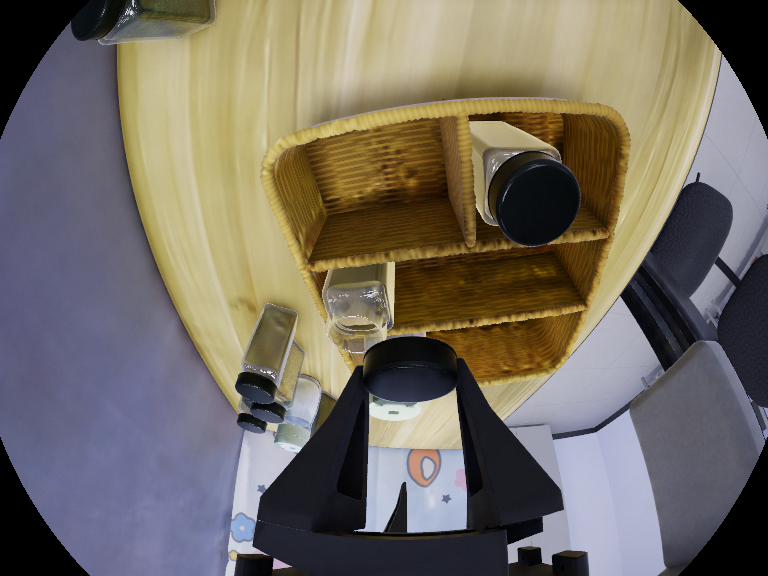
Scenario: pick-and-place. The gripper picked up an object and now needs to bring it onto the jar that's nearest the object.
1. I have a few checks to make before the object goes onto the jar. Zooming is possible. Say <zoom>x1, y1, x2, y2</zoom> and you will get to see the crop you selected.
<zoom>300, 180, 580, 460</zoom>
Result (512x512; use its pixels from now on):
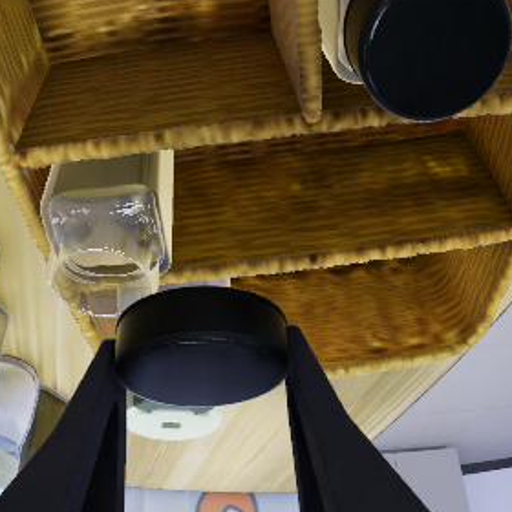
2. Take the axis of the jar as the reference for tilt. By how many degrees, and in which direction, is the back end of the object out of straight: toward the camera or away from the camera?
6°, away from the camera
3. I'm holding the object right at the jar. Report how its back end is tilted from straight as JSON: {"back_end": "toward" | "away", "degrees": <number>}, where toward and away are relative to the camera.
{"back_end": "away", "degrees": 6}
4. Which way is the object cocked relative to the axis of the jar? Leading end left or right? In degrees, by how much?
0 degrees
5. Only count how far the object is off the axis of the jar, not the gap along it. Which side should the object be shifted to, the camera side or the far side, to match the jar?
The far side, 24.5 mm.
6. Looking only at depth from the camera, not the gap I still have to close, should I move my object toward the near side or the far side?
Toward the far side.
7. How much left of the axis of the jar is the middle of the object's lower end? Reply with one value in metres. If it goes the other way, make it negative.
-0.0296
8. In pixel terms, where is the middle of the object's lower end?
(201, 331)
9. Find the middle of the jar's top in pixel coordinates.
(100, 285)
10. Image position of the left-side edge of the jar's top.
(44, 281)
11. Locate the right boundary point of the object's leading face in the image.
(284, 333)
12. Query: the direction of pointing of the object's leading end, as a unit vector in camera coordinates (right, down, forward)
[0.03, -0.73, 0.68]
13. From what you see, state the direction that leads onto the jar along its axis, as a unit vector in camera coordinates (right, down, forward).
[0.04, -0.66, 0.75]
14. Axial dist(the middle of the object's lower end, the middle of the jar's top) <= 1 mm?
no
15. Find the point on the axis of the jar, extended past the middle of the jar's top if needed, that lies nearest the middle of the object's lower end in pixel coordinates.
(89, 371)
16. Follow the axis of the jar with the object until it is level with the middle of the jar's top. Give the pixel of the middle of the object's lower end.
(199, 240)
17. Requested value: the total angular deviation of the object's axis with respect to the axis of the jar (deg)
6 degrees
